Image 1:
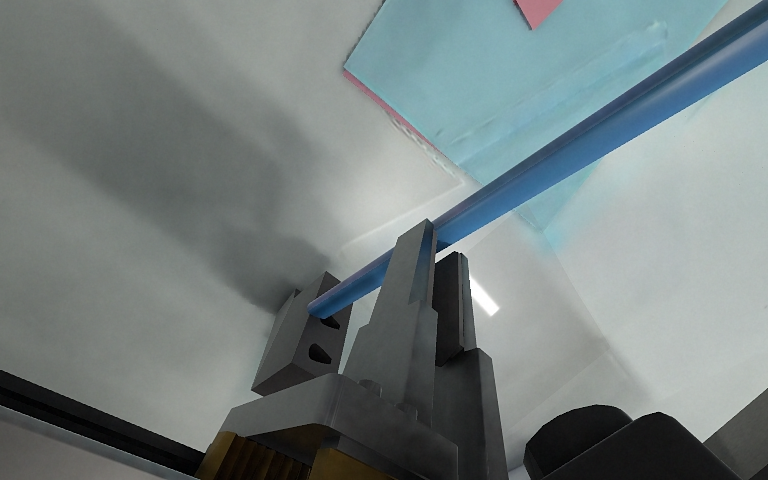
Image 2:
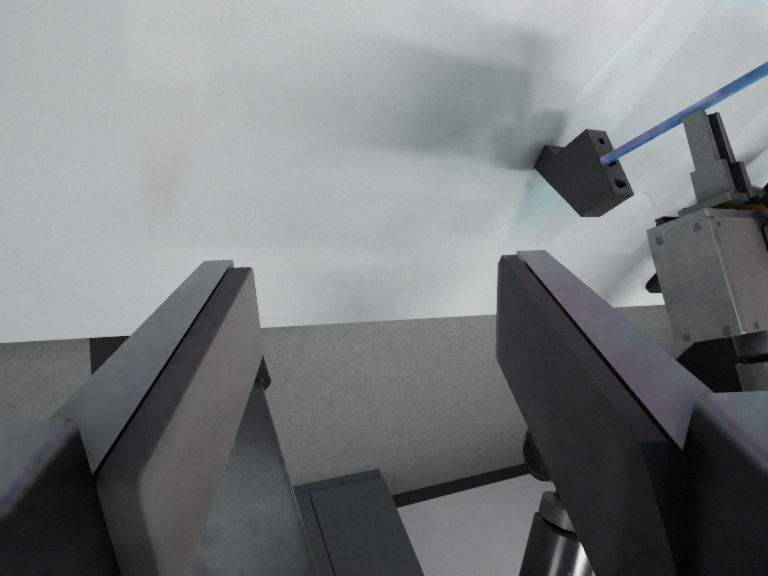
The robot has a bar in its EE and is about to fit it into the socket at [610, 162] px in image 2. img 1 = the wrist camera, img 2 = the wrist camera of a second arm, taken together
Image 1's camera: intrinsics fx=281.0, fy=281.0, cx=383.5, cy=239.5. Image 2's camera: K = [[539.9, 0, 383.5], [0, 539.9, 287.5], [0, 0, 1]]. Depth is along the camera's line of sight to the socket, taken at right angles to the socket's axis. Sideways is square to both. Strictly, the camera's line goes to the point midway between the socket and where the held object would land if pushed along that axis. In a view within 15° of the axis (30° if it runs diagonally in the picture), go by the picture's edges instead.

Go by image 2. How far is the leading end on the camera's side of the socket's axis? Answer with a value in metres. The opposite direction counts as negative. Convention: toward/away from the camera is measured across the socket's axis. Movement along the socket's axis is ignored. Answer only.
0.0114
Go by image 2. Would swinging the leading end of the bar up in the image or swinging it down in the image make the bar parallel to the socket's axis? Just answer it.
down
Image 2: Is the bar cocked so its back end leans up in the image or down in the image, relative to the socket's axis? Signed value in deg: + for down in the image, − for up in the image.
7
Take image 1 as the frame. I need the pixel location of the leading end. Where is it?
x=316, y=311
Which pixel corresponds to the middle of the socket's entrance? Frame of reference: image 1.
x=330, y=321
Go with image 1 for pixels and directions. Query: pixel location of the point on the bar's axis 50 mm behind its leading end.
x=372, y=276
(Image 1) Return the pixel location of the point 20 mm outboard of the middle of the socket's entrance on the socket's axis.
x=351, y=306
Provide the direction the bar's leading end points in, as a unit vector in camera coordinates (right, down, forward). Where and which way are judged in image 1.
[-0.69, 0.49, 0.54]
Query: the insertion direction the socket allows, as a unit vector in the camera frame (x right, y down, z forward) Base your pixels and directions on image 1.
[-0.70, 0.57, 0.44]
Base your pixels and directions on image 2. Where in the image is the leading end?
x=605, y=161
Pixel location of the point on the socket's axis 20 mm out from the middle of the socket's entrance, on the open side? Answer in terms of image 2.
x=628, y=149
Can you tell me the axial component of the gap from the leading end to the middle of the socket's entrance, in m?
0.0023 m
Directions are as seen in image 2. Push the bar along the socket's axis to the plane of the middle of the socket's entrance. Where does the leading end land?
x=603, y=162
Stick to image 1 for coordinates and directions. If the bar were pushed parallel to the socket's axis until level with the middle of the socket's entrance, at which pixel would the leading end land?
x=314, y=313
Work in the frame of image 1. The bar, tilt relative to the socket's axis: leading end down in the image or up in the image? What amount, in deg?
up, 4°
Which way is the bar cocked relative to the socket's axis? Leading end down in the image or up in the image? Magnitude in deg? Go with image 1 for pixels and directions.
up, 4°
